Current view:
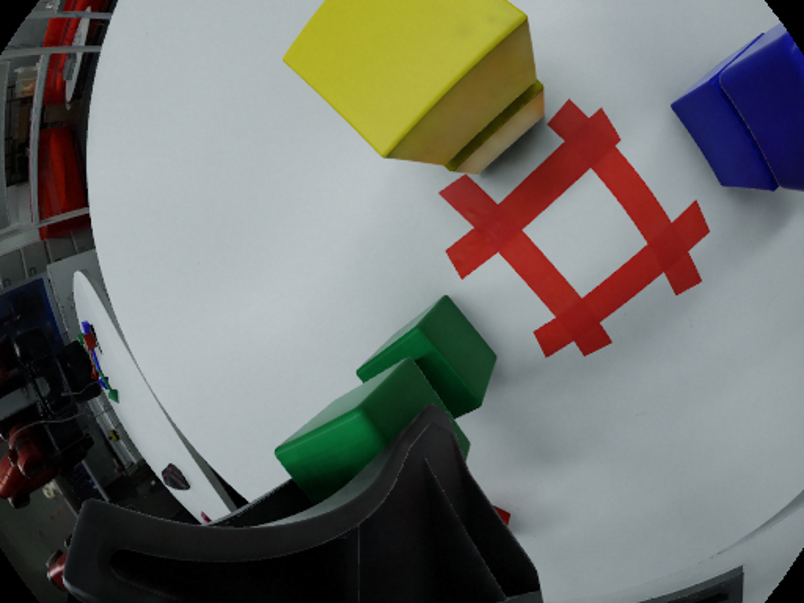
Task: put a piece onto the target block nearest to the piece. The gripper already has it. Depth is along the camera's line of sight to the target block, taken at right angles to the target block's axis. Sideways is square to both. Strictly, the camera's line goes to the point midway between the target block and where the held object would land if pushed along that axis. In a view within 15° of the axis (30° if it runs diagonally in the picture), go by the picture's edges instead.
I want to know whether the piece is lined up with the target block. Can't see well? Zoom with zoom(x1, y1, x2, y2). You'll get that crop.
zoom(310, 260, 540, 490)
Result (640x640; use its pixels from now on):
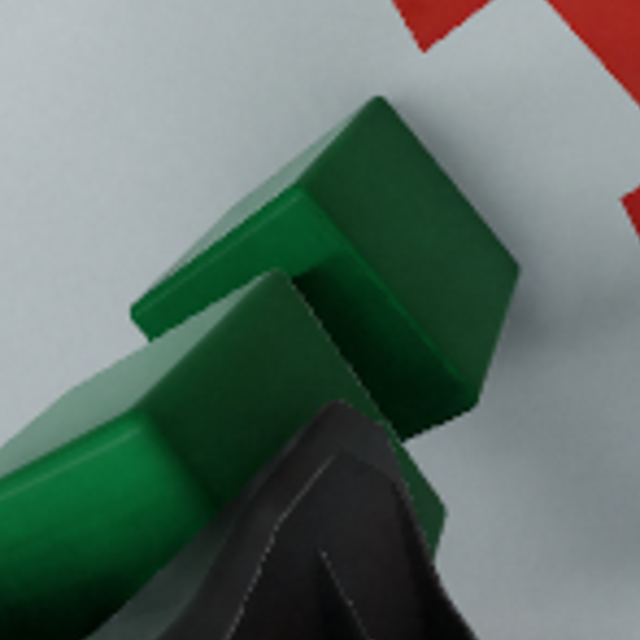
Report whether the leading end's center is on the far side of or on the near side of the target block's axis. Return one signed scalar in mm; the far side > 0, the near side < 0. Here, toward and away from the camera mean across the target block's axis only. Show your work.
Leading end at (250, 451), target block at (288, 363)
Gap along the axis ≈ 17.5 mm
Pushed straight on, it lands at (290, 392)
Its miss has a component of 22.4 px to the far side
Scale that way ≈ 4.06 px/mm
Offset = 22.4 / 4.06 = 5.5 mm
So: 5.5
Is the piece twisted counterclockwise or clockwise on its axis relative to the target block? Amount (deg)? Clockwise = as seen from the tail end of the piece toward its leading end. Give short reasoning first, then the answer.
Across its leading end, its midline runs from (166, 332) to (331, 560)
Matched to the target block, that would run from (159, 336) to (338, 557)
So it's rolled about 4° clockwise
So: clockwise, 4°
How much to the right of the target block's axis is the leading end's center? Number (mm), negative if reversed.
3.2
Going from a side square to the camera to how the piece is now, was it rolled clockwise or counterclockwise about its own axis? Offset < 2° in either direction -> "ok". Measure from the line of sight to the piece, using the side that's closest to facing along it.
clockwise
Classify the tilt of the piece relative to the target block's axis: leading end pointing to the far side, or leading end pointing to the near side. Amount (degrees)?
far side, 12°
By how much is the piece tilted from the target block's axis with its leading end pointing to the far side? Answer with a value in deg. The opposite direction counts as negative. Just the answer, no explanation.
12
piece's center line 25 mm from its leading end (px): (191, 534)
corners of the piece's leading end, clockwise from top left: (68, 389), (282, 261), (454, 509), (224, 599)
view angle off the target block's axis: 42°
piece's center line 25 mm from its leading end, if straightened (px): (180, 553)
